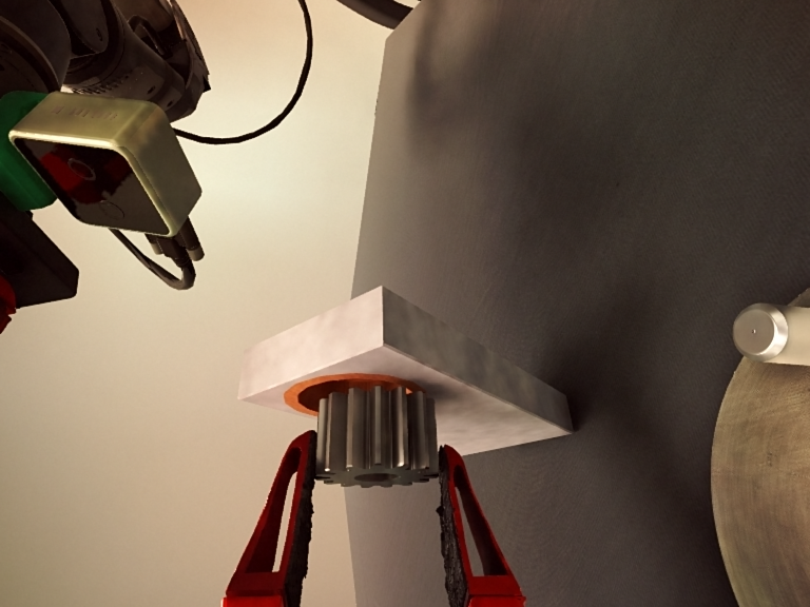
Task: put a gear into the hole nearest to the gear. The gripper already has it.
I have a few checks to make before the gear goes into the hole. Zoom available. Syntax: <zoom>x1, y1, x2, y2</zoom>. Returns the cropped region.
<zoom>210, 280, 510, 580</zoom>
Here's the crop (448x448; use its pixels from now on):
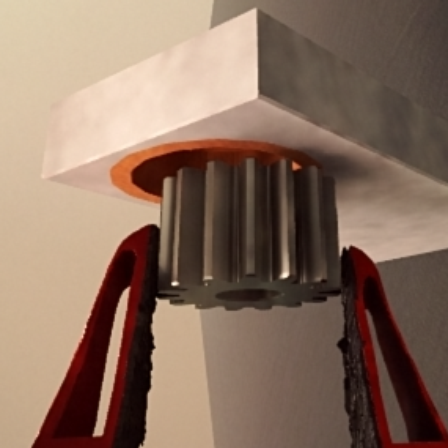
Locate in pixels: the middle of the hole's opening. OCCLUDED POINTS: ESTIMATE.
[218, 178]
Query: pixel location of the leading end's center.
[249, 186]
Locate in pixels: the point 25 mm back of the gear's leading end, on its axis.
[249, 294]
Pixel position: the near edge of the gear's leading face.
[251, 156]
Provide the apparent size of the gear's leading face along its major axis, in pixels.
173 px
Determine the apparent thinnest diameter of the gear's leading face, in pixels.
55 px
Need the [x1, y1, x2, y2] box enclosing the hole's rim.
[131, 147, 303, 203]
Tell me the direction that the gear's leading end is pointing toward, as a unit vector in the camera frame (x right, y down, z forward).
[-0.03, -0.87, 0.50]
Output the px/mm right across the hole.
4.0
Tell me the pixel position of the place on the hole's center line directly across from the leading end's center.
[218, 194]
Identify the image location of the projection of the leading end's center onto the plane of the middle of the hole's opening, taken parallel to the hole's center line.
[249, 169]
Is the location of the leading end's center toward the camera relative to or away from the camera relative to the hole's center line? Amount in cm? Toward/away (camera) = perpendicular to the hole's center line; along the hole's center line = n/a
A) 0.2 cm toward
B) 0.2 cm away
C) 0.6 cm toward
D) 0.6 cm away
C
